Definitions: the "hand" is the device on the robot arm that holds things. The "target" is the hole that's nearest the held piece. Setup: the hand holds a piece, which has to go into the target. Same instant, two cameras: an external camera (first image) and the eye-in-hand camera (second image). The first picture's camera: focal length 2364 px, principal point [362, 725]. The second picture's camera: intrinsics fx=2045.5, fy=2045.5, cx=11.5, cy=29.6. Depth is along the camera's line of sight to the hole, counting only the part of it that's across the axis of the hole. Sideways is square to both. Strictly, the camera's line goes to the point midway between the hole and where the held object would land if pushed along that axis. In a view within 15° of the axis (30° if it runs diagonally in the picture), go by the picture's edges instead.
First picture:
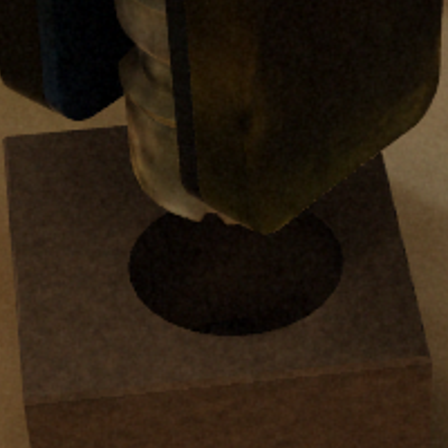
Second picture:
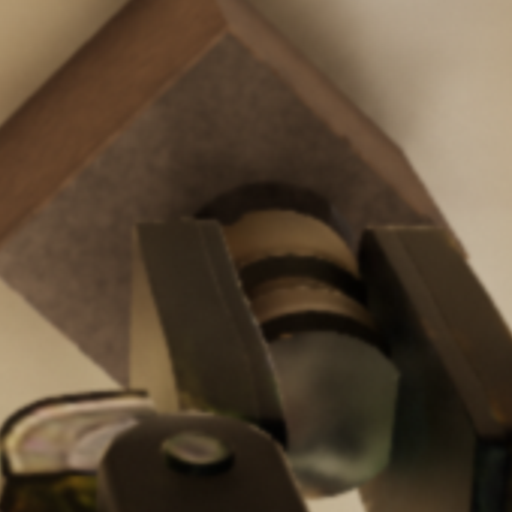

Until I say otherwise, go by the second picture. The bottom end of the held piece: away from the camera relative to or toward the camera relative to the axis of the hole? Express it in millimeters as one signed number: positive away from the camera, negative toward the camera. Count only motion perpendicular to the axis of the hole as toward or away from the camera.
-2

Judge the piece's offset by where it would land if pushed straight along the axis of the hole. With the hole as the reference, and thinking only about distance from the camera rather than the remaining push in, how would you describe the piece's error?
Closer to the camera than the target
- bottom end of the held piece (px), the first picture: [234, 167]
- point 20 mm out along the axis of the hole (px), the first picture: [222, 46]
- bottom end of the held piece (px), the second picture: [267, 286]
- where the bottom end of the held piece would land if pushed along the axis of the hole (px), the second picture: [254, 250]
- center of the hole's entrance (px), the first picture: [235, 262]
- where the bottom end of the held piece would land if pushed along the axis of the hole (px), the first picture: [239, 245]

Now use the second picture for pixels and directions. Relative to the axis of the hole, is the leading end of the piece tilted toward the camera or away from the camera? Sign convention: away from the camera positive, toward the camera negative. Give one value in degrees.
-1
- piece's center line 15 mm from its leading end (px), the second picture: [296, 369]
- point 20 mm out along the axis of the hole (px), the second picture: [304, 369]
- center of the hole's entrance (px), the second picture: [265, 268]

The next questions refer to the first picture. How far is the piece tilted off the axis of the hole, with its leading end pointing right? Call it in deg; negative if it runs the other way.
1
